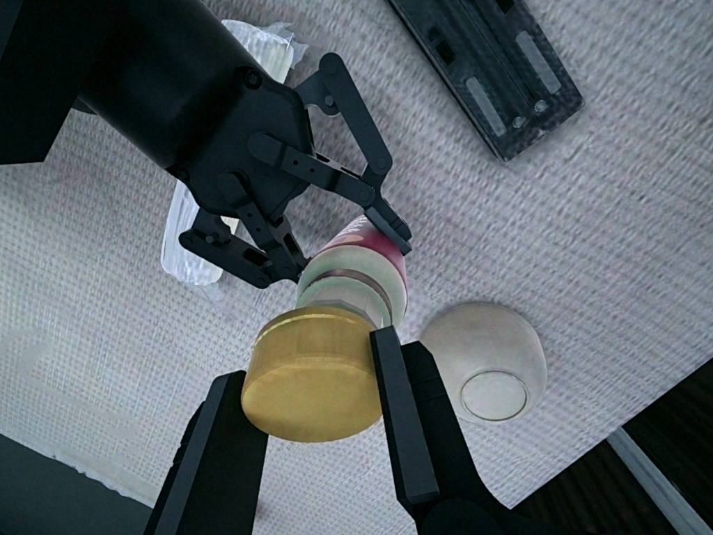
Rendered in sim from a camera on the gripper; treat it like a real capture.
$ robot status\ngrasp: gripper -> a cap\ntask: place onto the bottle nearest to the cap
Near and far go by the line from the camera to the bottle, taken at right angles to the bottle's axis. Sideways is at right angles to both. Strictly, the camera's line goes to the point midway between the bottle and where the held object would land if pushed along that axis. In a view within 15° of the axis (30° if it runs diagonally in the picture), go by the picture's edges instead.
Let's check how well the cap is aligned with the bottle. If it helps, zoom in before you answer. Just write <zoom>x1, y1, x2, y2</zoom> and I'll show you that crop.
<zoom>230, 250, 460, 480</zoom>
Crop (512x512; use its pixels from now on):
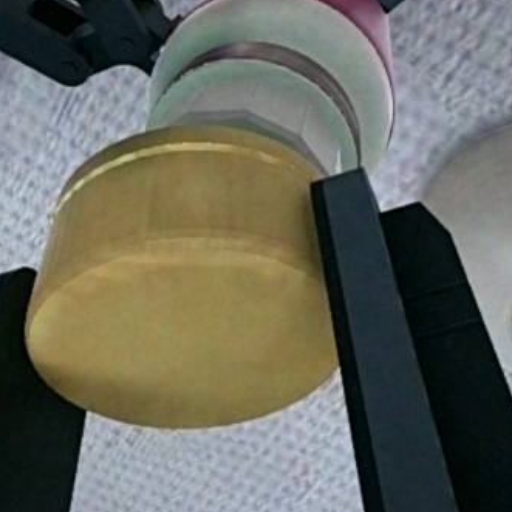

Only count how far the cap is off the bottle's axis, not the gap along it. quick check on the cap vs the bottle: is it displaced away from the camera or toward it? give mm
toward the camera, 0.7 mm

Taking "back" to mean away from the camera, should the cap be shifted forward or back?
back

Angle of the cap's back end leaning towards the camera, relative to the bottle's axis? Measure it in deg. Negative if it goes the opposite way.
-10

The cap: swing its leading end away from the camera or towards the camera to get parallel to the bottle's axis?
Away

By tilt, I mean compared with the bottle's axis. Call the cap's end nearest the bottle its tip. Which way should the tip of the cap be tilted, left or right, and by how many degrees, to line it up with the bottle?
Right, 16 degrees

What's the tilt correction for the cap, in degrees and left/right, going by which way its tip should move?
16° right
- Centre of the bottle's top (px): [230, 209]
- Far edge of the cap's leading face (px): [161, 310]
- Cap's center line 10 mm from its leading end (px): [196, 292]
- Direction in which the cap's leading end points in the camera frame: [-0.07, -0.55, 0.83]
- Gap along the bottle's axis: 8.2 mm
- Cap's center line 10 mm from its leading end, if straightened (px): [178, 277]
